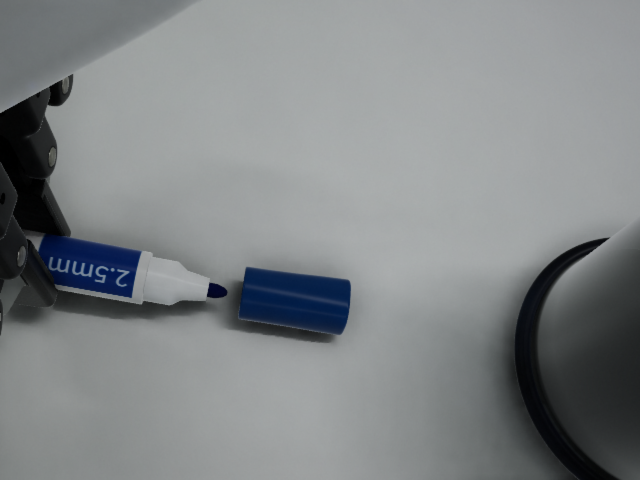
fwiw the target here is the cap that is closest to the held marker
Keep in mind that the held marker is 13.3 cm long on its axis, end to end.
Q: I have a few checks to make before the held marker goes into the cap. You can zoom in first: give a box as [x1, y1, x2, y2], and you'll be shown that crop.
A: [120, 200, 270, 350]
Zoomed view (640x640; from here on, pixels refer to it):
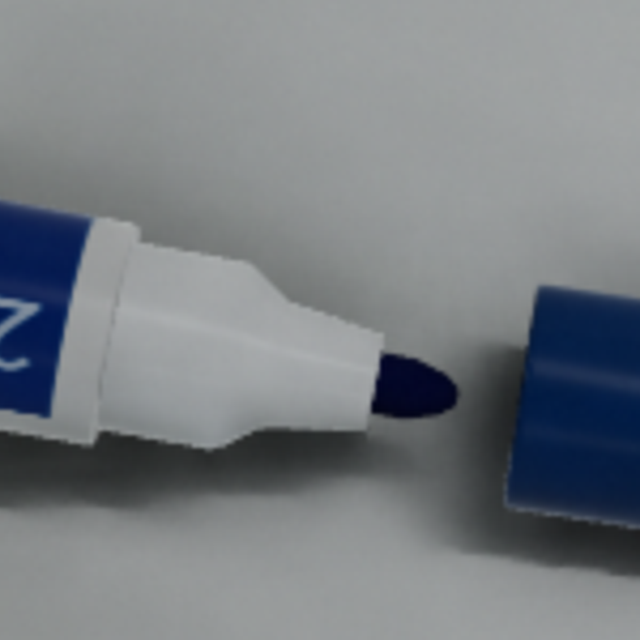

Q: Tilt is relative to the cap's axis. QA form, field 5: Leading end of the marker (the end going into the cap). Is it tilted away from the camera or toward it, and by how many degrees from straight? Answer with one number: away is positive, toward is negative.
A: 4°

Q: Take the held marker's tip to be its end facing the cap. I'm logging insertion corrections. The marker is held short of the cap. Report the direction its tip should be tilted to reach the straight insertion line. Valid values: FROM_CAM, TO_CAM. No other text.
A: TO_CAM

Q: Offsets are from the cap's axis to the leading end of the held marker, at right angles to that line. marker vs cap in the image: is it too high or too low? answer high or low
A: low

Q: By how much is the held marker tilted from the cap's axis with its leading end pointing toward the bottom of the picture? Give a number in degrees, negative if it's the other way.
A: 2

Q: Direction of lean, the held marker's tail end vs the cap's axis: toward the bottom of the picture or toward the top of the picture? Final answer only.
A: Up

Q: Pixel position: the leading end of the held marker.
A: (459, 397)

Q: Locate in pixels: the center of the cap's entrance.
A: (519, 394)

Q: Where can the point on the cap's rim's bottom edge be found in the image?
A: (504, 491)

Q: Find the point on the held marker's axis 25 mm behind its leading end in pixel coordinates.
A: (102, 332)

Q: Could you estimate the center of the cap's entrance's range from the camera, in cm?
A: 23.1 cm

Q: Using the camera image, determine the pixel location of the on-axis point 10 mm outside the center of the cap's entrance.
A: (379, 374)

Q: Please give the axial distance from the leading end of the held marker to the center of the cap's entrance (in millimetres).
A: 4.2 mm

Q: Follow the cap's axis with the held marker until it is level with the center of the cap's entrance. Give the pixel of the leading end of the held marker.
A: (517, 406)
